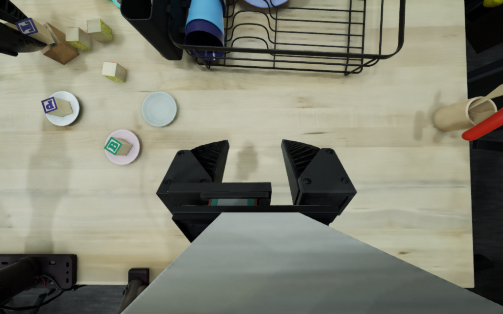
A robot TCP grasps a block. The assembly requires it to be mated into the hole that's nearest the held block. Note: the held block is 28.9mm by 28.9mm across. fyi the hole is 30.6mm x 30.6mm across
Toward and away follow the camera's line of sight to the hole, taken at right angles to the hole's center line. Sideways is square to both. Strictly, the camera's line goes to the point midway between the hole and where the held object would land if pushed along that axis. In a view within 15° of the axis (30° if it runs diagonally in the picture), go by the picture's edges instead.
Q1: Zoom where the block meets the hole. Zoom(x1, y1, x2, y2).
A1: zoom(0, 0, 100, 100)
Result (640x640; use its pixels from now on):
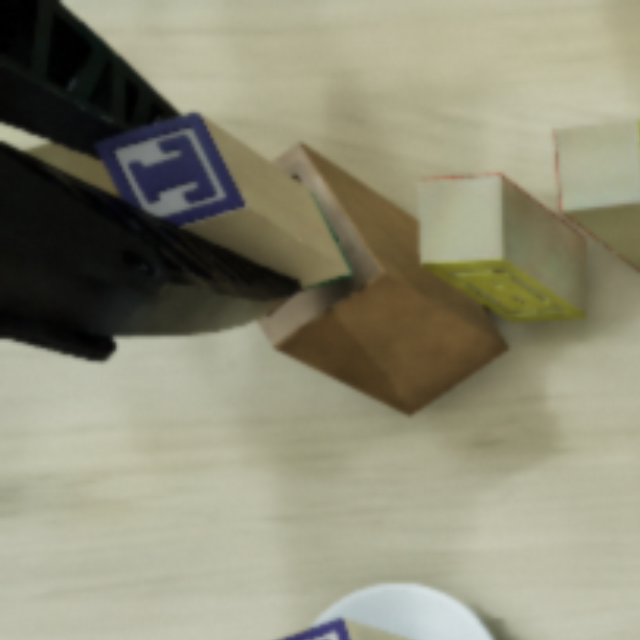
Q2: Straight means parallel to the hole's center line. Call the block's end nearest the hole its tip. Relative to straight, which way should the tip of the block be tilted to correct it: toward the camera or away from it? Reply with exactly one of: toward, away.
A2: toward
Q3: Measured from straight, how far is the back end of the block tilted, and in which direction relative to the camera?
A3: 8°, toward the camera
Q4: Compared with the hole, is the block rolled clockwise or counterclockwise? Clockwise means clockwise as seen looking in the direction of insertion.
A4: clockwise
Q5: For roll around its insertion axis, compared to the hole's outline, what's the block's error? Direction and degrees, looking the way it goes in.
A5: Clockwise 10°
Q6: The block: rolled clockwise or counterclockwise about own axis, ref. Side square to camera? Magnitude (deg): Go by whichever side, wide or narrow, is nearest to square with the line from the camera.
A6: 34° clockwise
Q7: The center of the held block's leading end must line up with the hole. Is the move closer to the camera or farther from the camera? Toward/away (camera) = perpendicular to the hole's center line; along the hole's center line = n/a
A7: farther
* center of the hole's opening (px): [282, 236]
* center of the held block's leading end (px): [286, 247]
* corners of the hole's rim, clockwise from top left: [220, 224], [295, 173], [343, 247], [268, 298]
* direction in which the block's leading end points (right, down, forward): [-0.13, -0.01, 0.99]
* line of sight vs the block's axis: 50°
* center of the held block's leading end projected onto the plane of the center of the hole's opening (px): [323, 268]
